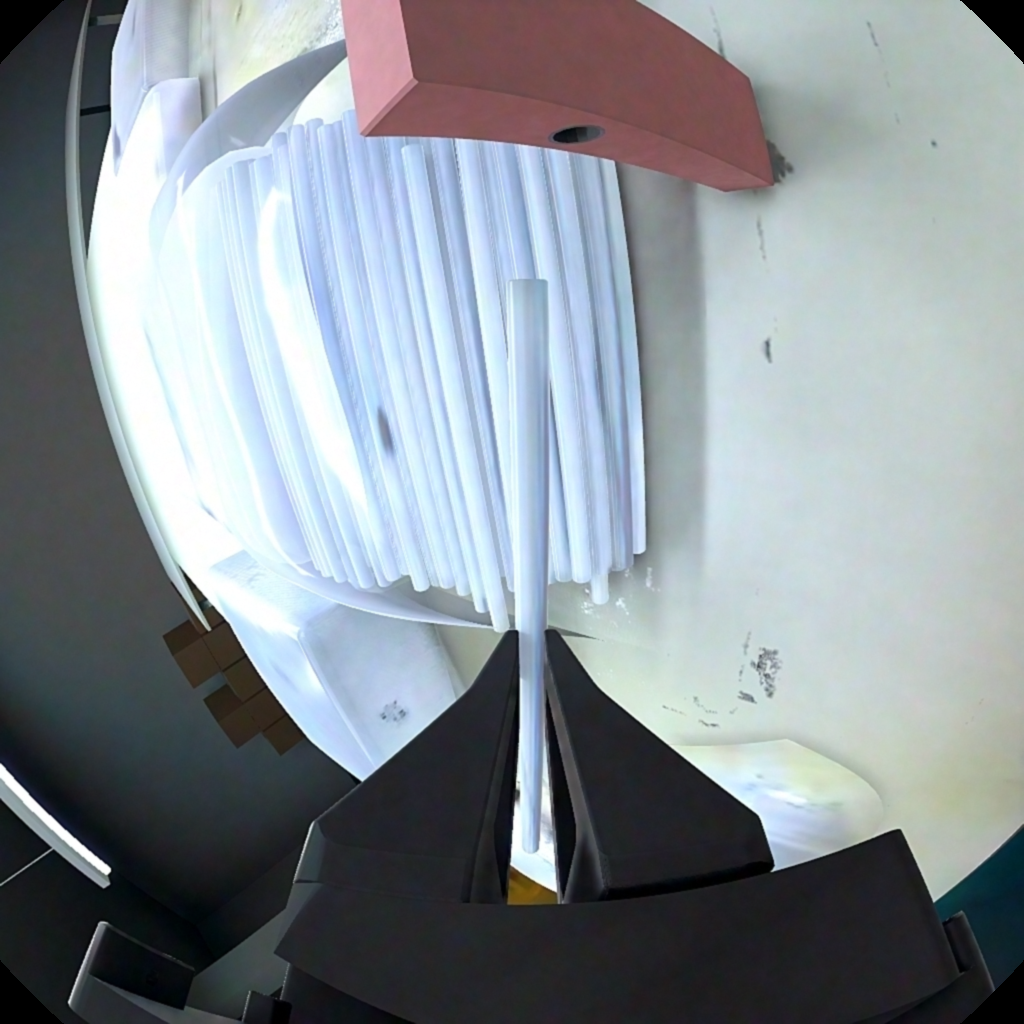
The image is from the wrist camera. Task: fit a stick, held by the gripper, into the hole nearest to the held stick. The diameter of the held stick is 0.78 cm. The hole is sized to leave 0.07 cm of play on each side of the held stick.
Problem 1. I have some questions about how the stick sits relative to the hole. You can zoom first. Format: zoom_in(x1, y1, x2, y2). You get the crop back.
zoom_in(240, 40, 670, 470)
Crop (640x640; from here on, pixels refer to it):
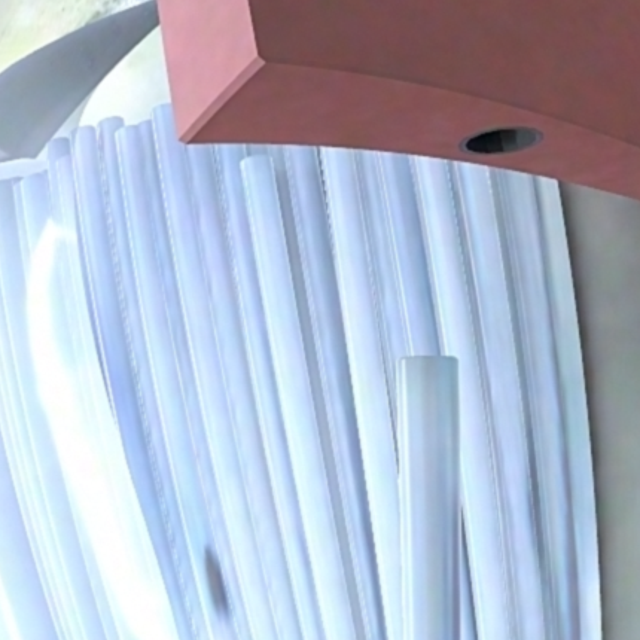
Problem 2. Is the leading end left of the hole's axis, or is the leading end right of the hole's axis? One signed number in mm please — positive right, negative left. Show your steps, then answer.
Leading end at (427, 357), hole at (501, 141)
Gap along the axis ≈ 27.7 mm
Pushed straight in, it lands at (388, 153)
Its miss has a component of 112.5 px left
Scale that way ≈ 8.09 px/mm
Offset = 112.5 / 8.09 = 13.9 mm
=> -13.9
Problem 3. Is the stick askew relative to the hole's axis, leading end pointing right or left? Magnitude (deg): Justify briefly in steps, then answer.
Leading end at (427, 357)
30 mm back along its center line: (431, 587)
If it were straight, that would be at (465, 585)
The difference has a component of 33.4 px left
At about 7.56 px/mm, that's 33.4 / 7.56 = 4.4 mm
Its tail end leans asin(4.4 / 30) = 8° that way, so its leading end points right
=> 8° right
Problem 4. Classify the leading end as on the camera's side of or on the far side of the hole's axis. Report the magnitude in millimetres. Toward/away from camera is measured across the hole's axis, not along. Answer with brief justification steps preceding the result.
Leading end at (427, 357), hole at (501, 141)
Gap along the axis ≈ 27.7 mm
Pushed straight in, it lands at (388, 153)
Its miss has a component of 5.8 px towards the camera
Scale that way ≈ 2.56 px/mm
Offset = 5.8 / 2.56 = 2.3 mm
=> 2.3 mm to the camera's side
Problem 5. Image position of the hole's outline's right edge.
(536, 137)
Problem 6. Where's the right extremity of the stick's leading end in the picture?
(459, 356)
